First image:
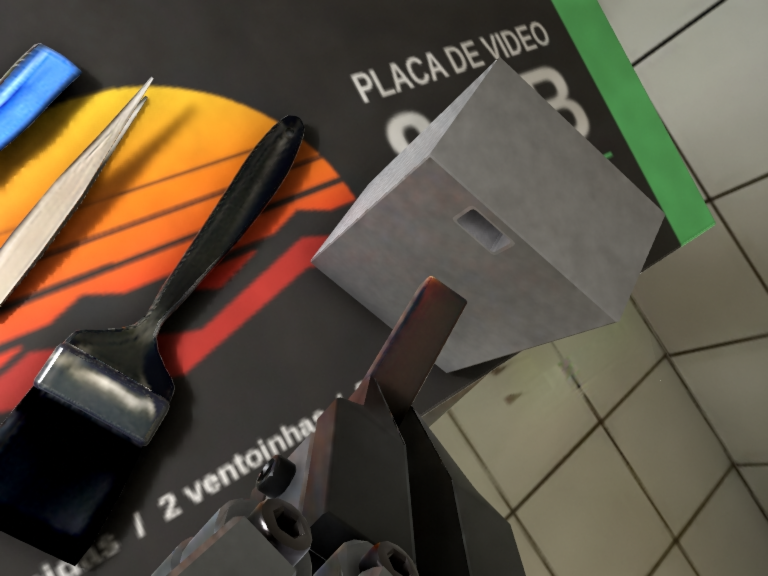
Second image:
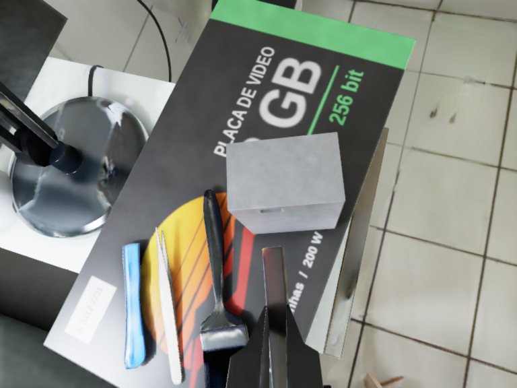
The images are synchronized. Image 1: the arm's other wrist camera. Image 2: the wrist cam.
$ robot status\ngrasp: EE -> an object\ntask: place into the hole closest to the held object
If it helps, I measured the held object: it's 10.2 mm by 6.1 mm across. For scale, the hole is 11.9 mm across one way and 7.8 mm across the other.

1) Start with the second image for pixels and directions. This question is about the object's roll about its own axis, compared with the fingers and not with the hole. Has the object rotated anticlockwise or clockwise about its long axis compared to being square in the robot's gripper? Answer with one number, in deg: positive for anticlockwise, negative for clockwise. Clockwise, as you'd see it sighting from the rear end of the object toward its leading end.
+8
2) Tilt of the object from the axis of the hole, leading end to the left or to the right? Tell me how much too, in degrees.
1 deg left
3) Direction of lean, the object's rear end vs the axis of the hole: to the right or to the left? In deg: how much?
1 deg right
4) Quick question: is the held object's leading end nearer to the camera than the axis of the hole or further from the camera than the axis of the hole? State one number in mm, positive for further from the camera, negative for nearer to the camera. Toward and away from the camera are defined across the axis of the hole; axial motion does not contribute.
+0.4
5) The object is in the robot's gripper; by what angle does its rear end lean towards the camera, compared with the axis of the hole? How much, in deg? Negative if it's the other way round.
0
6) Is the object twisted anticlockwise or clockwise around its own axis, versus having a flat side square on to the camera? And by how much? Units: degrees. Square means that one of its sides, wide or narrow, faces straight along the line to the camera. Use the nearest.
13 deg anticlockwise
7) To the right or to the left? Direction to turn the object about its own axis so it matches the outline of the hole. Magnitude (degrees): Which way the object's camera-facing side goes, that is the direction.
7 deg right
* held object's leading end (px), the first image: [444, 291]
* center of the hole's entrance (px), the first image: [483, 231]
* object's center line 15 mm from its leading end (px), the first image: [413, 346]
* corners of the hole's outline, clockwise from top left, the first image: [455, 220], [473, 208], [512, 242], [492, 252]
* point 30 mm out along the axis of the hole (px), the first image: [422, 331]
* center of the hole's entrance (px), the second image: [271, 210]
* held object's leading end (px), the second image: [273, 247]
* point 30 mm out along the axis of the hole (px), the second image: [274, 270]
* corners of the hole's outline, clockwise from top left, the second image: [258, 210], [282, 208], [283, 211], [261, 213]
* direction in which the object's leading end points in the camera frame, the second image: [-0.07, -0.96, 0.28]
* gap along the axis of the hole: 18.8 mm
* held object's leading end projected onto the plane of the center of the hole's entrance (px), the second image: [271, 211]
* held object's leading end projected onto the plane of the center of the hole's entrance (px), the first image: [481, 231]
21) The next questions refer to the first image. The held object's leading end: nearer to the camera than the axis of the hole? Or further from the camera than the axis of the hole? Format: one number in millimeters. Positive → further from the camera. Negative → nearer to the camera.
+0.3
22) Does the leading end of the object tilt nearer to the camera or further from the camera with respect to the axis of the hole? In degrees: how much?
0 deg
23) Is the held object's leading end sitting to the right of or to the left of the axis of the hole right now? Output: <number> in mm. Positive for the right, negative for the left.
-0.3
